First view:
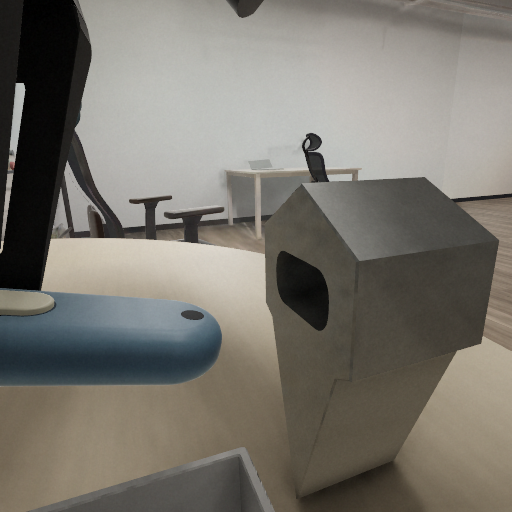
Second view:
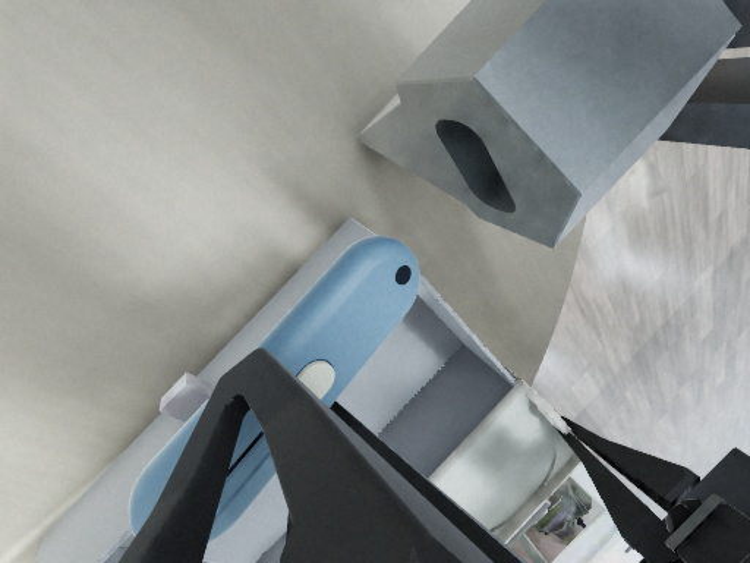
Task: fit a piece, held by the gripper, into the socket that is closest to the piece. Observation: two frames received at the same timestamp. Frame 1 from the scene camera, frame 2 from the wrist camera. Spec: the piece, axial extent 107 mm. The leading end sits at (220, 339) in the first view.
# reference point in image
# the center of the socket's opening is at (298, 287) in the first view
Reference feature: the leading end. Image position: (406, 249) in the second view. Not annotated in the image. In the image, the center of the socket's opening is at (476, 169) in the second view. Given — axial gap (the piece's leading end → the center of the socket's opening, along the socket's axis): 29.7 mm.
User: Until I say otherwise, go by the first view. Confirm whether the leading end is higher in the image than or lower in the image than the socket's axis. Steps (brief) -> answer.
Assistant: Leading end at (220, 339), socket at (298, 287)
Gap along the axis ≈ 29.7 mm
Pushed straight in, it lands at (310, 321)
Its miss has a component of 35.1 px toward the bottom of the picture
Scale that way ≈ 3.11 px/mm
Offset = 35.1 / 3.11 = 11.3 mm
=> Lower

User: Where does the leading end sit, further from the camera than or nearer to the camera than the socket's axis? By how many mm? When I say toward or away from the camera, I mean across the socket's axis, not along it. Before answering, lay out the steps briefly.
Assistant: The first view: leading end at (220, 339), socket at (298, 287)
The second view: leading end at (406, 249), socket at (476, 169)
Let g be the gap along the axis, d the offset away from the first view's camera, and s the offset downward in the first view
s ≈ 11.3 mm
In the first view it looks 24.9 mm out along the axis: 0.9 g + 0.44 d - 0.02 s = 24.9
In the second view it looks 1.1 mm across the axis (right is positive): -0.98 d - 0.17 s = 1.1
Solving: g = 29.4 mm, d = -3.1 mm
=> 3.1 mm nearer

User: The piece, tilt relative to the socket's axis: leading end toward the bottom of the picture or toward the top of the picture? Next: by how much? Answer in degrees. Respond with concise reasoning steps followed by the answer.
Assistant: Leading end at (220, 339)
50 mm back along its center line: (21, 332)
If it were straight, that would be at (18, 382)
The difference has a component of 48.8 px toward the top of the picture
At about 4.2 px/mm, that's 48.8 / 4.2 = 11.6 mm
Its back end leans asin(11.6 / 50) = 13° that way, so its leading end points toward the bottom of the picture
=> 13° down
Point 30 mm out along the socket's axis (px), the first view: (210, 302)
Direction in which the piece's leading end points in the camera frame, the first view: [0.95, 0.11, 0.30]
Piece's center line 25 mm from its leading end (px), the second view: (356, 306)
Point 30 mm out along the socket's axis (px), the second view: (406, 244)
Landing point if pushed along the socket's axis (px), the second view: (468, 183)

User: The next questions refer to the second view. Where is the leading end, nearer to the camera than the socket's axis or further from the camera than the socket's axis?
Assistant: Further

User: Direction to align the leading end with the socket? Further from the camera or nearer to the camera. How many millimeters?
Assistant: 11.7 mm nearer
